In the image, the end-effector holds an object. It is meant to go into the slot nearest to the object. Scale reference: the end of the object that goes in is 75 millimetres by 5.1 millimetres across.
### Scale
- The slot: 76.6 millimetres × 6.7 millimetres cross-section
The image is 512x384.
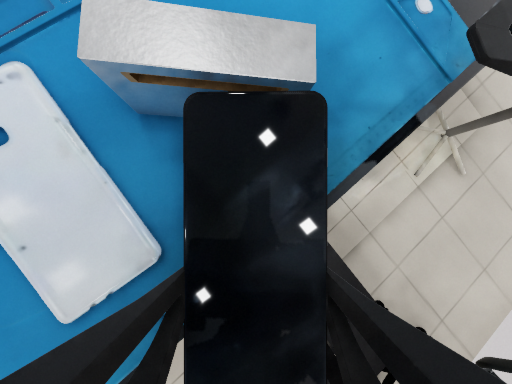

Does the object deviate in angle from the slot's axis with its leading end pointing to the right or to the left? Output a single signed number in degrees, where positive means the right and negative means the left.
-1
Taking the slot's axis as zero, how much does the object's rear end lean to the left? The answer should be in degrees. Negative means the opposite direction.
-1
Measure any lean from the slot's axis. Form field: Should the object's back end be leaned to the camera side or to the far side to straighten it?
The back end should be leaned 4° to the camera side.
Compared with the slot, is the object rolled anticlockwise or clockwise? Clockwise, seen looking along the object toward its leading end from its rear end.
Anticlockwise
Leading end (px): [255, 92]
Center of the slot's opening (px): [209, 85]
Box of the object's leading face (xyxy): [196, 89, 315, 94]
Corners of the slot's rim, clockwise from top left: [130, 73], [282, 88], [279, 95], [137, 82]
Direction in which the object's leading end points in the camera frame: [0.01, -1.00, -0.01]
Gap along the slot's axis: 3.6 mm
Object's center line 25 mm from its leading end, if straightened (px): [254, 138]
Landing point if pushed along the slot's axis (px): [256, 86]
